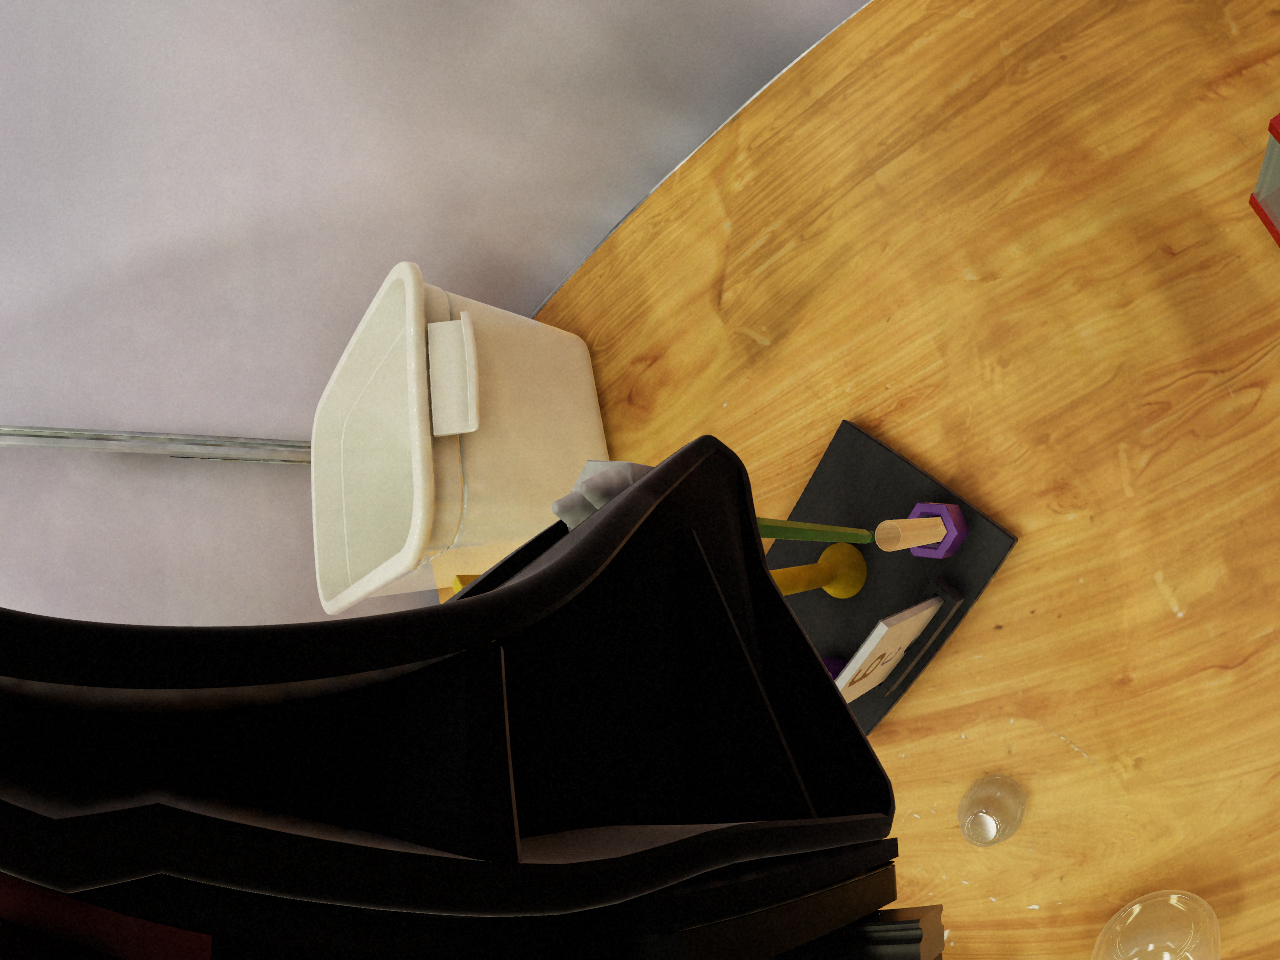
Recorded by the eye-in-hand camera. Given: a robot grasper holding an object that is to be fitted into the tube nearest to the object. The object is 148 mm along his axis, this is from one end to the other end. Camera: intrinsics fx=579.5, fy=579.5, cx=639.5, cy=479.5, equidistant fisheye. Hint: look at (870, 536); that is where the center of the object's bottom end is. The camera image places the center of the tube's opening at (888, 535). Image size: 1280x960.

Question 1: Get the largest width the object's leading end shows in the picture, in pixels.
11

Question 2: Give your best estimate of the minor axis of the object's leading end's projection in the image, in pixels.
10

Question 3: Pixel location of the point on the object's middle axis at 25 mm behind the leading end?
(846, 534)

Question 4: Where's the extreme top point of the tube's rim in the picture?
(887, 522)

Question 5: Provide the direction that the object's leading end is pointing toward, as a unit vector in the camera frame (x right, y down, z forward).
[0.67, 0.11, 0.73]

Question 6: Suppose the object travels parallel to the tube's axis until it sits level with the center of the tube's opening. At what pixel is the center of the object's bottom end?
(885, 535)

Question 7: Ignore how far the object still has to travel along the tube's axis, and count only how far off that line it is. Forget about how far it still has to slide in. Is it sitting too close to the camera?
No

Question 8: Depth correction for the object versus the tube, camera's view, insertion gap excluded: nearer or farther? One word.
nearer

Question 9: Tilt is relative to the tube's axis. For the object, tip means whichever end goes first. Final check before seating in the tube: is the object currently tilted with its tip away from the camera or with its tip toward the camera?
It is tilted with its tip 5° away from the camera.

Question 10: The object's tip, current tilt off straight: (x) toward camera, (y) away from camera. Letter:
y

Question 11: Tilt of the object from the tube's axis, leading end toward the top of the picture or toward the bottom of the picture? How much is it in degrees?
4 degrees down

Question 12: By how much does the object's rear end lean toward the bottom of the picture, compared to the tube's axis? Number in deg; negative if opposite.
-4
